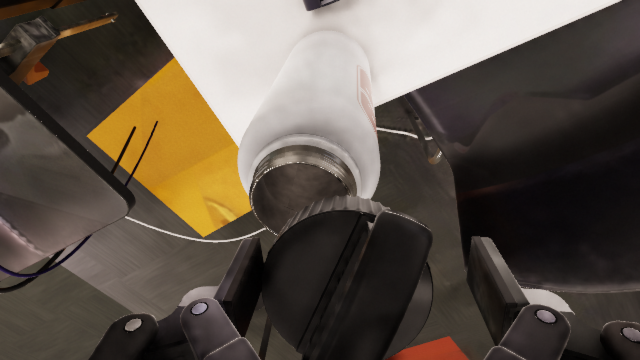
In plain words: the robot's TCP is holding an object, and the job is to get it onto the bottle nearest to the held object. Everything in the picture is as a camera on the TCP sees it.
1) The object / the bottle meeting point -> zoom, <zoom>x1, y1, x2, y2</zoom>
<zoom>180, 40, 500, 360</zoom>
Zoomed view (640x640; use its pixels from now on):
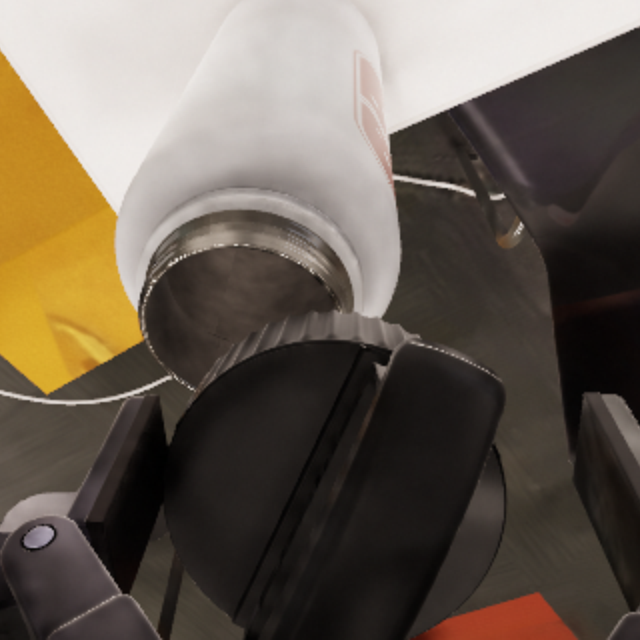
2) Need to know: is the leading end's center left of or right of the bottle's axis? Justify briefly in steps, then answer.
Leading end at [332, 451], bottle at [242, 331]
Gap along the axis ≈ 38.1 mm
Pushed straight on, it lands at [335, 346]
Its miss has a component of 93.7 px right
Scale that way ≈ 3.63 px/mm
Offset = 93.7 / 3.63 = 25.8 mm
Answer: Right
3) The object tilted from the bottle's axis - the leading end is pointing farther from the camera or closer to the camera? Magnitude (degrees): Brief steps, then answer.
If it were straight, the object would be seen about 48° from end-on
It's seen about 26° from end-on
Its rear end leans 48 - 26 = 22° closer to the camera, so its leading end points farther from the camera
Answer: Farther, 22°
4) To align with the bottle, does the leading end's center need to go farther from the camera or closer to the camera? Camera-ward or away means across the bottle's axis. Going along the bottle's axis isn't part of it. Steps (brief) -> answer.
Leading end at [332, 451], bottle at [242, 331]
Gap along the axis ≈ 38.1 mm
Pushed straight on, it lands at [335, 346]
Its miss has a component of 4.2 px farther from the camera
Scale that way ≈ 2.83 px/mm
Offset = 4.2 / 2.83 = 1.5 mm
Answer: Closer
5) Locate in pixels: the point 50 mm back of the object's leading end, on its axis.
[325, 592]
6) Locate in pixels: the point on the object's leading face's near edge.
[354, 310]
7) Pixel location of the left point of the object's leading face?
[187, 431]
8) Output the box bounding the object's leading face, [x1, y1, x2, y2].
[187, 309, 483, 582]
